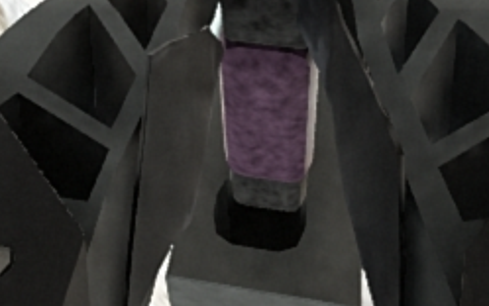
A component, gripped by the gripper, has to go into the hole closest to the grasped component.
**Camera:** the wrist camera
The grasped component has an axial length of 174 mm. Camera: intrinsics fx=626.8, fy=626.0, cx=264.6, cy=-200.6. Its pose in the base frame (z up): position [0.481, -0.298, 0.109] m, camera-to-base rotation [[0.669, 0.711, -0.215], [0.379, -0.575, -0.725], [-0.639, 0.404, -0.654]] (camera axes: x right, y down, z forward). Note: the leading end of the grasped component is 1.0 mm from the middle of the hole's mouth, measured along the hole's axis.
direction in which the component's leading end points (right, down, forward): [0.00, 0.85, 0.53]
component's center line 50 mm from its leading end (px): (269, 60)
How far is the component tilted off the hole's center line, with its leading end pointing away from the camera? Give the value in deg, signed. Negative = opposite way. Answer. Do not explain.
0
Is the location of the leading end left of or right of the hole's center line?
right
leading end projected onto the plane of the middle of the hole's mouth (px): (269, 191)
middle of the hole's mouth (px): (260, 210)
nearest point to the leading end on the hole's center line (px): (260, 208)
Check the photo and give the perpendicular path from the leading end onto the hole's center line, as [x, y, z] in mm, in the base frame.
[1.0, 0.5, 4.8]
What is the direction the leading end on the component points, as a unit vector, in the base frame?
[0.49, -0.87, 0.00]
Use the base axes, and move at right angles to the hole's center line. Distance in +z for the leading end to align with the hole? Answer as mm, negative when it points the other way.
+4.8
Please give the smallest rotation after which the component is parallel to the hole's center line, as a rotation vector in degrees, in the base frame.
[0, 0, 0]
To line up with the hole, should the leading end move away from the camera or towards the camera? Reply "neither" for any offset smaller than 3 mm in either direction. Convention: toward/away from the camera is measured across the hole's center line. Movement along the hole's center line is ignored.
towards
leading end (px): (269, 189)
